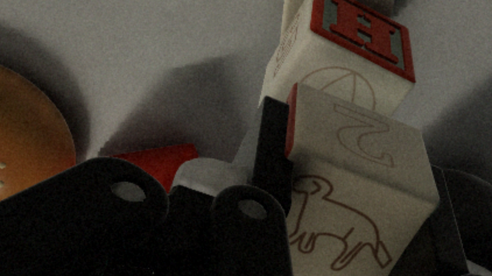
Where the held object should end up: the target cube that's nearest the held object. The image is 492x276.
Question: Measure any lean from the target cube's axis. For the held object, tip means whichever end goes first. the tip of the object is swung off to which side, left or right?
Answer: left
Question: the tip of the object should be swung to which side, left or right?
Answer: right
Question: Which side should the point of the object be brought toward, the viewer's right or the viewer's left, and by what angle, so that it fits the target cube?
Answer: The viewer's right, 3°
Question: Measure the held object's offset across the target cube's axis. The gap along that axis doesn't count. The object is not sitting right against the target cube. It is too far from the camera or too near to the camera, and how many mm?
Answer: Too far from the camera, by 3.4 mm.
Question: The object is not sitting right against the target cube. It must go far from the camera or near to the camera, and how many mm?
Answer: Near to the camera, by 3.4 mm.
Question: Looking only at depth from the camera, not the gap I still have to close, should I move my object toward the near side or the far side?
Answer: Toward the near side.
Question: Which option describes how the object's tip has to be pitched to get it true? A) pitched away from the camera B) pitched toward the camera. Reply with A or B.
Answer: B
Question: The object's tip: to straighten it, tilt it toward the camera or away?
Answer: Toward, by 7°.
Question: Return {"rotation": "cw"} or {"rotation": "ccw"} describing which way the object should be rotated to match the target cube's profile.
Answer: {"rotation": "cw"}
